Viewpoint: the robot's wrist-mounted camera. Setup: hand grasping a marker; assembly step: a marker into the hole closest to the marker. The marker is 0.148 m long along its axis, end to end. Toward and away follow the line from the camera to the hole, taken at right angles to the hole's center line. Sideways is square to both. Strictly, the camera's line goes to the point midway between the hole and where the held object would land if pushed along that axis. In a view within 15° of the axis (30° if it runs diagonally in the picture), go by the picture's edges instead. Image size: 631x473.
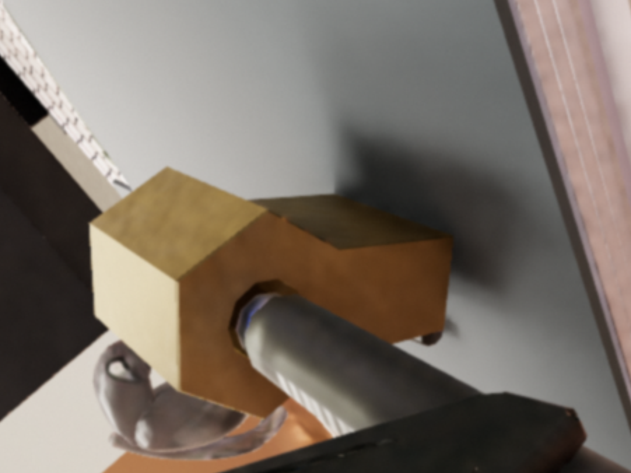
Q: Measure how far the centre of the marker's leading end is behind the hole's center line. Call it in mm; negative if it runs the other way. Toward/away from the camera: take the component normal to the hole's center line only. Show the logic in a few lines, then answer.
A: Leading end at (264, 323), hole at (266, 320)
Gap along the axis ≈ 3.6 mm
Pushed straight in, it lands at (254, 316)
Its miss has a component of 12.3 px toward the viewer
Scale that way ≈ 4.22 px/mm
Offset = 12.3 / 4.22 = 2.9 mm
So: -2.9
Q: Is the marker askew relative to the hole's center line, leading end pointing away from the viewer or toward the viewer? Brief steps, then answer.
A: Leading end at (264, 323)
30 mm back along its center line: (342, 374)
If it were straight, that would be at (362, 385)
The difference has a component of 20.7 px toward the viewer
At about 4.65 px/mm, that's 20.7 / 4.65 = 4.5 mm
Its back end leans asin(4.5 / 30) = 9° that way, so its leading end points away from the viewer
So: Away
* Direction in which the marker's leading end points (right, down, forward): [-0.40, -0.27, 0.88]
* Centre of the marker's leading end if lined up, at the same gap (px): (276, 326)
